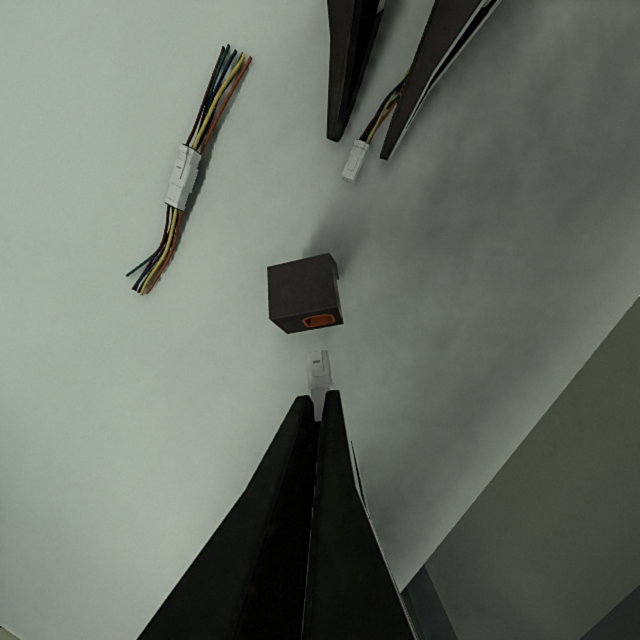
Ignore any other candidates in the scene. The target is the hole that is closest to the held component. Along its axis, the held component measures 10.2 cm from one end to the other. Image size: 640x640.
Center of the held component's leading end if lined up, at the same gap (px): [323, 352]
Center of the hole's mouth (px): [319, 321]
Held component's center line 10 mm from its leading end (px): [320, 377]
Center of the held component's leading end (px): [317, 353]
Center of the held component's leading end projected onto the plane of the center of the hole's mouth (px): [314, 321]
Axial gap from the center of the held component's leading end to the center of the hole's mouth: 14.3 mm
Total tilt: 1°
